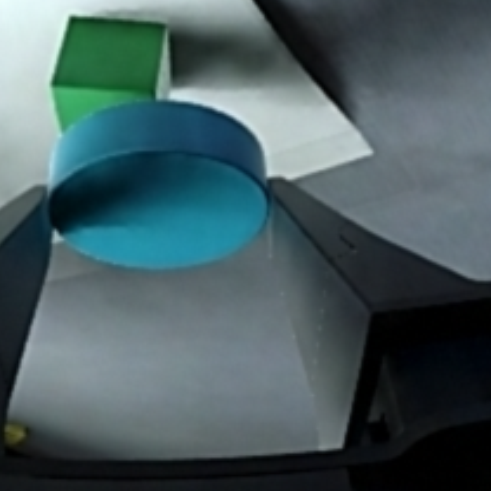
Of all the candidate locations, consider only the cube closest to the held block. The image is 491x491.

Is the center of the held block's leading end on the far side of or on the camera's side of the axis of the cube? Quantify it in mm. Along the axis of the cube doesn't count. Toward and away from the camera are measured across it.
Camera's side, 4 mm

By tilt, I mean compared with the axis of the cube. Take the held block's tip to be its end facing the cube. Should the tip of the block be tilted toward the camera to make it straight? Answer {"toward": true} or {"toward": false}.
{"toward": true}

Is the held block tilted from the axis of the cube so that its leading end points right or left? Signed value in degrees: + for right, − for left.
-7

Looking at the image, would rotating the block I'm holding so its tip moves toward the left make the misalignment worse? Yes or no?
Yes
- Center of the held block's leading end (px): (158, 167)
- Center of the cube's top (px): (106, 123)
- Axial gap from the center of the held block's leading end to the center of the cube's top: 13 mm
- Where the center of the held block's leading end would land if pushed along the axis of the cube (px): (164, 123)
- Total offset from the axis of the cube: 15 mm
